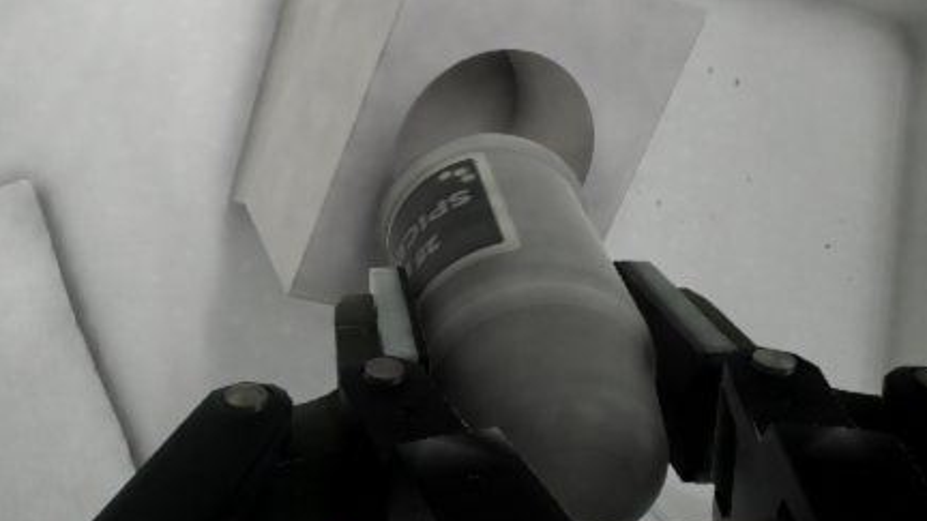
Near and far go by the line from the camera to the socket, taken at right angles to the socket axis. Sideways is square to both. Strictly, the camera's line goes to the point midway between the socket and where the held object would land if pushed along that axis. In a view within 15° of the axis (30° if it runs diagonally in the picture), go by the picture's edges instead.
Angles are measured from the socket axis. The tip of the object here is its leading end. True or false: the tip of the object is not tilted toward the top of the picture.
False
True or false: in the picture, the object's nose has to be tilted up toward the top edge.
False
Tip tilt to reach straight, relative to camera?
6° toward the camera.
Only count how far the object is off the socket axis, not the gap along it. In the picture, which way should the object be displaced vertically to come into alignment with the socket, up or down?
Up
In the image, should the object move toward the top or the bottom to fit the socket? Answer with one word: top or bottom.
top
